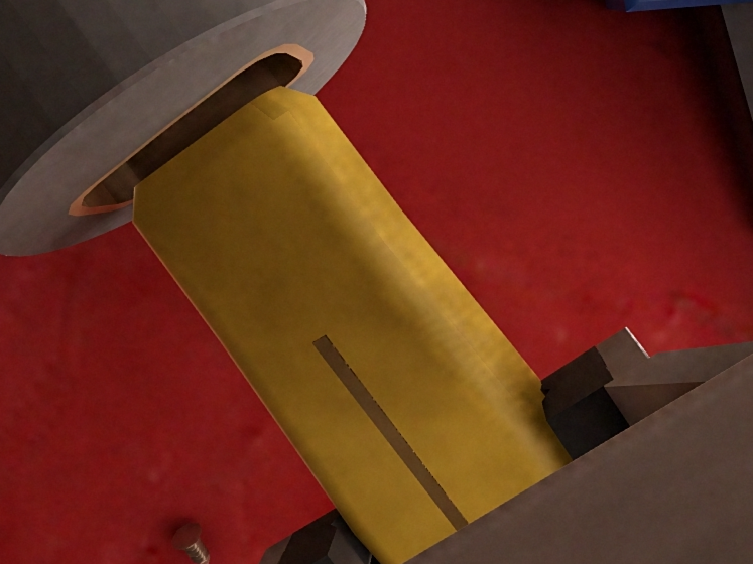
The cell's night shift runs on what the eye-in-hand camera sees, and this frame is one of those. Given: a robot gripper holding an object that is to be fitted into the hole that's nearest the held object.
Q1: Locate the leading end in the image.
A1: x=207, y=136
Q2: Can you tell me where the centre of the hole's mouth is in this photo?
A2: x=196, y=133
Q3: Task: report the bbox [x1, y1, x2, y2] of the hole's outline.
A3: [82, 53, 301, 207]
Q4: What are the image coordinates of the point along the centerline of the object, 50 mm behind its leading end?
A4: x=432, y=436
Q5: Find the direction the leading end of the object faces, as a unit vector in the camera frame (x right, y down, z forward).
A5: [-0.56, -0.80, -0.21]
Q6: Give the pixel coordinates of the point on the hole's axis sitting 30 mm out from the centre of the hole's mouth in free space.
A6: x=337, y=322
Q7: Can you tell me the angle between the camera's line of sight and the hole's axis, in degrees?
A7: 75°
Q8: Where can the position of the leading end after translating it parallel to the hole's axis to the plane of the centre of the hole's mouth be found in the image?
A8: x=199, y=125
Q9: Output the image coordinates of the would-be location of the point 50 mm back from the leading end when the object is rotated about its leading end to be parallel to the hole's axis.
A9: x=444, y=456
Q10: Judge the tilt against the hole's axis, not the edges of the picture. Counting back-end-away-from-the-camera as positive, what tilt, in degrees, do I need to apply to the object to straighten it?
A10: -10 degrees
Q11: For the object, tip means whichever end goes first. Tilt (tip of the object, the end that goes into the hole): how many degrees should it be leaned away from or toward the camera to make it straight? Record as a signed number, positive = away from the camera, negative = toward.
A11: 10°
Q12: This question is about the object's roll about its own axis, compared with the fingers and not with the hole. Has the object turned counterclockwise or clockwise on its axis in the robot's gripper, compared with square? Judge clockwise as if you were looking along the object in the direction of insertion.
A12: counterclockwise
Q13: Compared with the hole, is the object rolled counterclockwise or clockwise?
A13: counterclockwise
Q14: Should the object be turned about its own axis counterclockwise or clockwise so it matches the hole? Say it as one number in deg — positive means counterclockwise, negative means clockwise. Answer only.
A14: -12
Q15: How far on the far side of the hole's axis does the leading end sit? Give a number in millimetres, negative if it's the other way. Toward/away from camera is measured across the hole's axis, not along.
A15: -2.3
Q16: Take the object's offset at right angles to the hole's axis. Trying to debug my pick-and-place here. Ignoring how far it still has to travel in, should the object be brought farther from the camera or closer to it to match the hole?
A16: Farther
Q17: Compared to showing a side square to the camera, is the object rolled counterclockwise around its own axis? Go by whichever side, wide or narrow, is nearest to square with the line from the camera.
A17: yes
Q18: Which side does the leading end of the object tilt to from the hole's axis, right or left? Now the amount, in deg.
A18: 0°
